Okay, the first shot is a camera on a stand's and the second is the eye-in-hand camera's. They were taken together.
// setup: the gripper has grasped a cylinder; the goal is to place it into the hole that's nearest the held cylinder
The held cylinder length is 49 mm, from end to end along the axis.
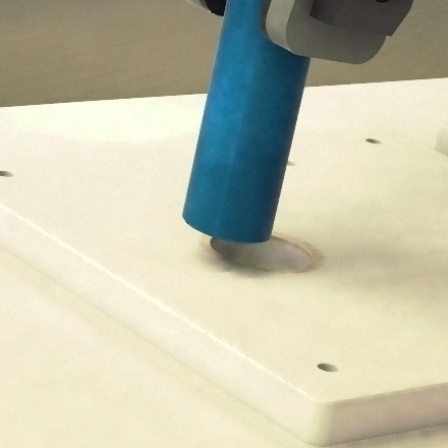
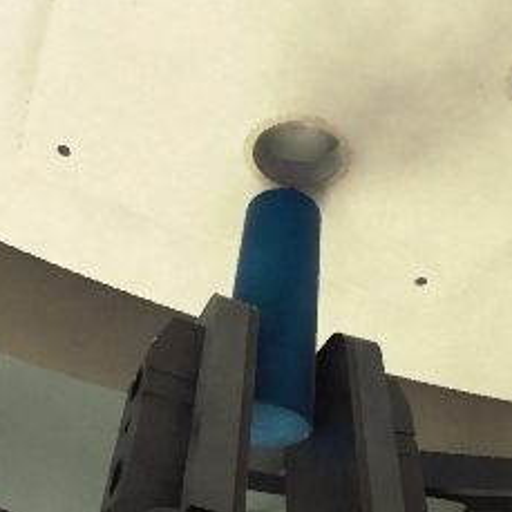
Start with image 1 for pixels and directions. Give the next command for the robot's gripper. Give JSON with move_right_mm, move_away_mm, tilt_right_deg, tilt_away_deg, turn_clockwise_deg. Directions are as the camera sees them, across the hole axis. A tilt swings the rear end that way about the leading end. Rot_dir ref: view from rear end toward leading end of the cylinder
{"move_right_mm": 6.7, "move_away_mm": 9.6, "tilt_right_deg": -3, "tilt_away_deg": -4, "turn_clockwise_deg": 0}
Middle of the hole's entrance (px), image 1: (261, 249)
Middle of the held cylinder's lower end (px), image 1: (225, 229)
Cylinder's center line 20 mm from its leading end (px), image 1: (250, 115)
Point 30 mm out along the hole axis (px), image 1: (291, 82)
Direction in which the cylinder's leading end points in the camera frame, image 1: [-0.20, 0.92, 0.33]
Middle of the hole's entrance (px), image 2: (297, 156)
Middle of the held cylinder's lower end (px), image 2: (283, 215)
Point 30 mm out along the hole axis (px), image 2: (285, 275)
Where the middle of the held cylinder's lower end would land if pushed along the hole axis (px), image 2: (285, 195)
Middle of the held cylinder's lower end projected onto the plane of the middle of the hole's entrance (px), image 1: (220, 261)
